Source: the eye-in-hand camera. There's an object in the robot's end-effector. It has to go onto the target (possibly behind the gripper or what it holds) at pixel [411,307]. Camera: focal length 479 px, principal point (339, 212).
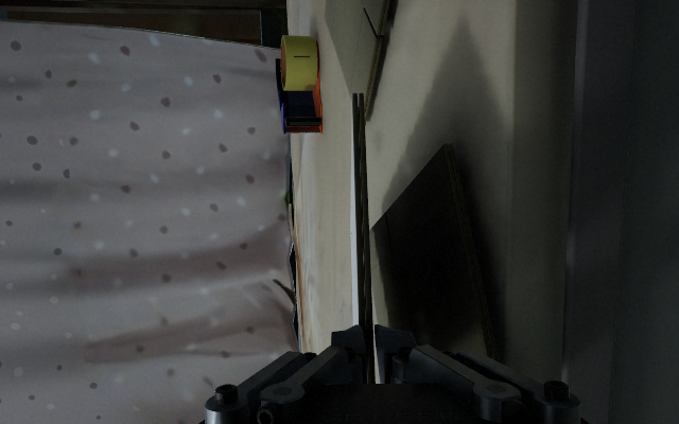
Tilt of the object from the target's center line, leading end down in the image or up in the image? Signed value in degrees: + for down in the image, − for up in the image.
5

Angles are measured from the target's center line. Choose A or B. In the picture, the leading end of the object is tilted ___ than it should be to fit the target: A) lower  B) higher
A

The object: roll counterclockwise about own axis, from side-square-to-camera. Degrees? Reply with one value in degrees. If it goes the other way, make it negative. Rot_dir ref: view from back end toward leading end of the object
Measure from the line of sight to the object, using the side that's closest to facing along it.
14

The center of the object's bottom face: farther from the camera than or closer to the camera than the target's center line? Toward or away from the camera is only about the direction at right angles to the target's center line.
closer

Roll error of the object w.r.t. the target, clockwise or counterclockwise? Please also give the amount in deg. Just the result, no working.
6° counterclockwise

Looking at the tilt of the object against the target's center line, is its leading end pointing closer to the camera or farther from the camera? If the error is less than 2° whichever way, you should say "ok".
closer
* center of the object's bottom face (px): (364, 291)
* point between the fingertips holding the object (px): (366, 329)
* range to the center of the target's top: 38.2 cm
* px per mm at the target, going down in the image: 1.3
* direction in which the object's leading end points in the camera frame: [1.00, -0.02, -0.01]
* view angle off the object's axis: 88°
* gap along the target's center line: 45.3 mm
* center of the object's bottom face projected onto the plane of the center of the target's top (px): (425, 285)
